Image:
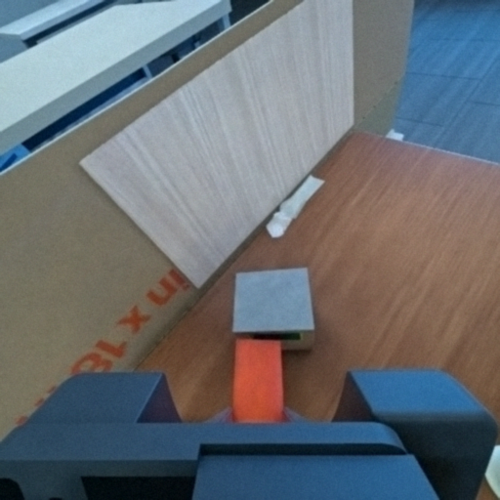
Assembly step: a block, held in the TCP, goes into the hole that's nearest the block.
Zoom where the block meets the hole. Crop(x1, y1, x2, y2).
crop(190, 320, 350, 480)
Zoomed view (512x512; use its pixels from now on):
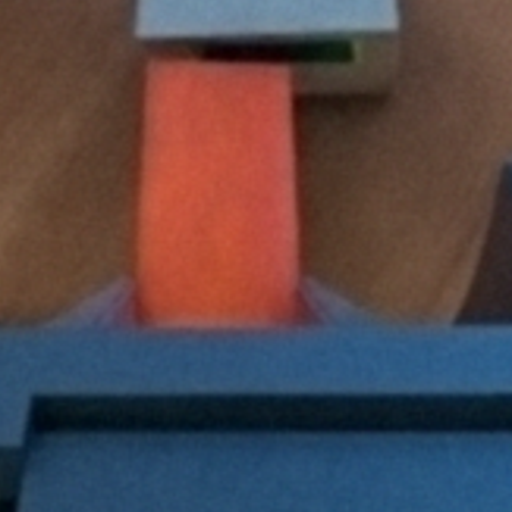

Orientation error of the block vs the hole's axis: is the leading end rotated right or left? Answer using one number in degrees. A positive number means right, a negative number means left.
0

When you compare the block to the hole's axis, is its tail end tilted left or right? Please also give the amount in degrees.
0 degrees

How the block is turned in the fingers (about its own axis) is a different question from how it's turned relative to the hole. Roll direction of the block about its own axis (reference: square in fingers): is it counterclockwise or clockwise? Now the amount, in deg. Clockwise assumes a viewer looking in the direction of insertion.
clockwise, 2 degrees

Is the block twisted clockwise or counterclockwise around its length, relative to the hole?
clockwise

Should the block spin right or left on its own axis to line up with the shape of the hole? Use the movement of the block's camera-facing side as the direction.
left

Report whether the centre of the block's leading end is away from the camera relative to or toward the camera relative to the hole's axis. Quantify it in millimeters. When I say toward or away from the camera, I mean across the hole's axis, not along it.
Hard to tell from this view: somewhere between 11 mm toward and 1 mm away. I'd look again from closer, or from another side.

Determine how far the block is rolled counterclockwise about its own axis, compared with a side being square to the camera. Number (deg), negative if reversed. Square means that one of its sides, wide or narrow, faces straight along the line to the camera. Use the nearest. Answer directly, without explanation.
-2

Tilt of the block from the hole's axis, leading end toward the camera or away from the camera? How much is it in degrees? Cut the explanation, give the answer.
away, 1 degree

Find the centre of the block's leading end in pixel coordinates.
[217, 69]

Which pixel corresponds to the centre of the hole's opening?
[273, 53]

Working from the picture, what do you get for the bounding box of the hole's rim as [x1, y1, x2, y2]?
[186, 40, 355, 65]

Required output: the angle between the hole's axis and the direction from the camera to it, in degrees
77 degrees

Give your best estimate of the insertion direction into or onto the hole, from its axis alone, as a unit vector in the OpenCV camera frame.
[0.02, -0.84, 0.54]

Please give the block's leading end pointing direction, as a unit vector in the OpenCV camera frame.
[0.02, -0.83, 0.55]

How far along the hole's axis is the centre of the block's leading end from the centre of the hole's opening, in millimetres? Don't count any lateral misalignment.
4 mm

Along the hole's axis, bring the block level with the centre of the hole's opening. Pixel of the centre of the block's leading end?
[217, 50]
